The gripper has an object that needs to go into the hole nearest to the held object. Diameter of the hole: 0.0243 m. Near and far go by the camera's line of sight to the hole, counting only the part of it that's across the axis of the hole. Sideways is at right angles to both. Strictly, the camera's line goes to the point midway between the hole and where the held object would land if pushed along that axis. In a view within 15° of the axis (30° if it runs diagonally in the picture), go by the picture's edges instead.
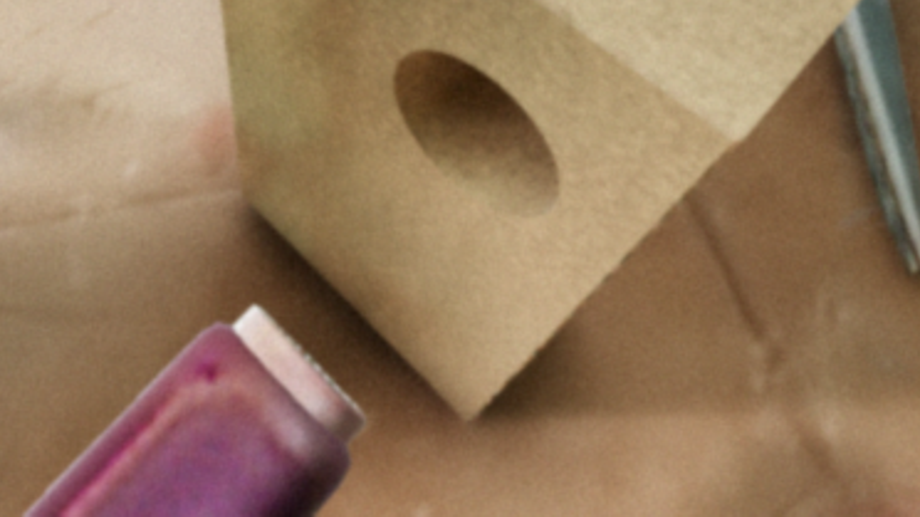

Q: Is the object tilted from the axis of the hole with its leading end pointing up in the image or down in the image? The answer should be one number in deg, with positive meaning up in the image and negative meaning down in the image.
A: 3
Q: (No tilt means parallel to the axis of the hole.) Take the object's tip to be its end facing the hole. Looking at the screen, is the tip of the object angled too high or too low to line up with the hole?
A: Too high
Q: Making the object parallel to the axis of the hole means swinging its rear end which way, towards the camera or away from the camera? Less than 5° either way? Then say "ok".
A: Towards
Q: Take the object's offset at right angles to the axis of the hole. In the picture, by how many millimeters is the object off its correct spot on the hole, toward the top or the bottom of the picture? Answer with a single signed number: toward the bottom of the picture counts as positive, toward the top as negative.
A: +5 mm
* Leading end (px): [311, 360]
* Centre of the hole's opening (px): [470, 135]
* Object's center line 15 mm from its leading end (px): [204, 477]
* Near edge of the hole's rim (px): [510, 93]
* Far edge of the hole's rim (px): [439, 169]
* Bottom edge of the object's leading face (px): [368, 420]
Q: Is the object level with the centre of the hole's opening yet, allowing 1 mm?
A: No
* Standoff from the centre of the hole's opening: 31 mm
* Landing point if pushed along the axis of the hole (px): [498, 175]
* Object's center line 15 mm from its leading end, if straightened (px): [196, 473]
